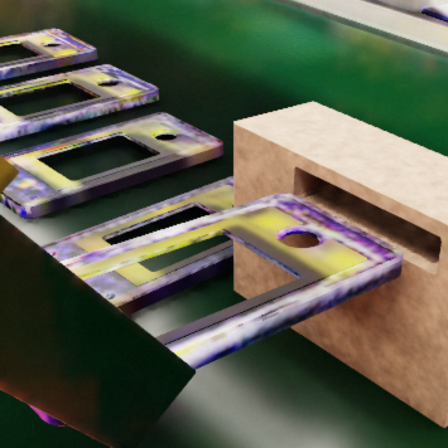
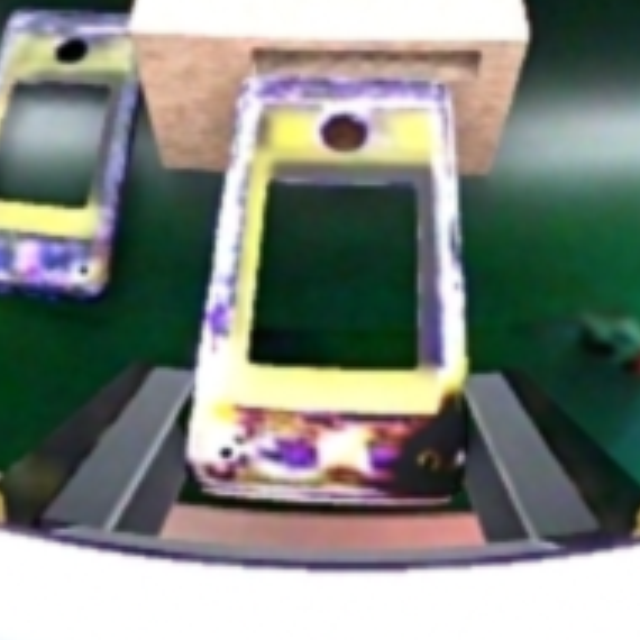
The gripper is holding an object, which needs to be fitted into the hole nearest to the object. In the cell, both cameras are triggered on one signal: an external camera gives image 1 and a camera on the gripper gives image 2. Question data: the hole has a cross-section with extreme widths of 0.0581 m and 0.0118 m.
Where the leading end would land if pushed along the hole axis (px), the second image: [345, 78]
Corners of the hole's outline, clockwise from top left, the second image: [249, 47], [482, 50], [476, 79], [251, 77]
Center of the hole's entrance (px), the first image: [361, 217]
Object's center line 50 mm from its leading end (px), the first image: [204, 281]
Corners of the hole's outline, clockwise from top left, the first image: [294, 165], [442, 238], [436, 275], [293, 200]
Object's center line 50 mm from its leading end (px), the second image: [337, 258]
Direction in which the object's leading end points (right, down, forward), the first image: [0.72, -0.33, 0.61]
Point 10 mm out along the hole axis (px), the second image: [366, 96]
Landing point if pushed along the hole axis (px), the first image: [348, 227]

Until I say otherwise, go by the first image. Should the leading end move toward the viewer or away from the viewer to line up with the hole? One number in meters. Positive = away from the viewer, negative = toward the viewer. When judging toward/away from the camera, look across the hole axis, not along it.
-0.007

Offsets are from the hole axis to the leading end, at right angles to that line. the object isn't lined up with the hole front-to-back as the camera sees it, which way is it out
back, away from the camera

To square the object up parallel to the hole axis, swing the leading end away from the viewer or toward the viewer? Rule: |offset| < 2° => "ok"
ok

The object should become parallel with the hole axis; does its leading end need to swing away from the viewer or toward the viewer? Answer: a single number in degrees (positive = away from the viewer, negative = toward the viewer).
1

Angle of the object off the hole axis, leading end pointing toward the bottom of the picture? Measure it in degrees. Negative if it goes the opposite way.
1

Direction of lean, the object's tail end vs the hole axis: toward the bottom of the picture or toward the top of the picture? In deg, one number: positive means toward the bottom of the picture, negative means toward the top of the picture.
-1
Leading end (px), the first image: [344, 229]
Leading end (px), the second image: [345, 83]
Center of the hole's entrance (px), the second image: [365, 65]

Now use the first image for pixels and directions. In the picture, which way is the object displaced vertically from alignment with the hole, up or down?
Down

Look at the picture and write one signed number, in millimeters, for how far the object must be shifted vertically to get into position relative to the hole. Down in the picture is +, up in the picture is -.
-1 mm

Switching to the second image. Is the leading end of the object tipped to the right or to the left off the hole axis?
Right
